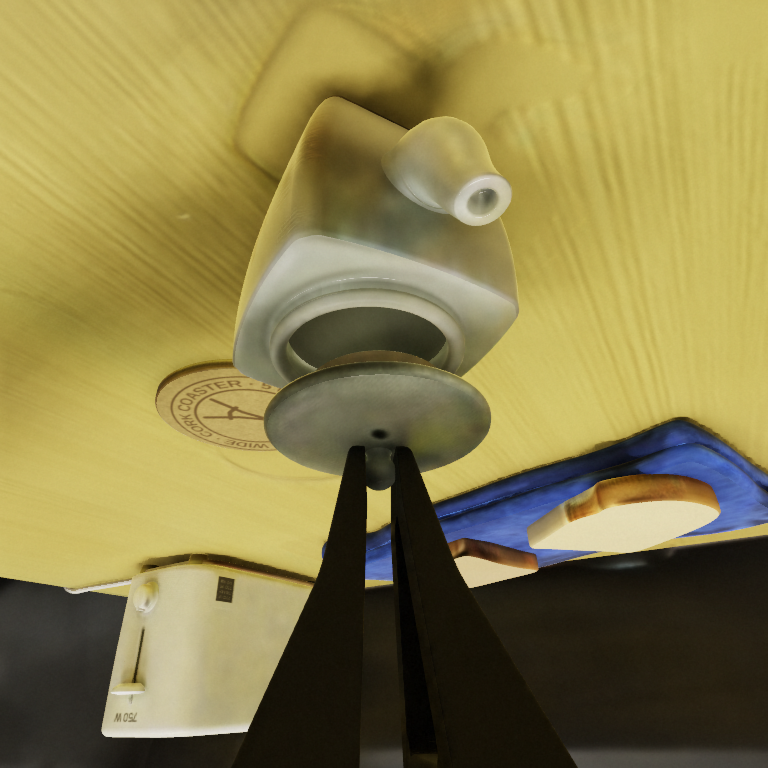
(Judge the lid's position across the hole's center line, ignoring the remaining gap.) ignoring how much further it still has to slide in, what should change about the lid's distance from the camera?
make it closer
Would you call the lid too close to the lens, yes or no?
No
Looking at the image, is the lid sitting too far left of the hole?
No
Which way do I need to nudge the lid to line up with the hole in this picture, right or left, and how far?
Left, 2.0 mm
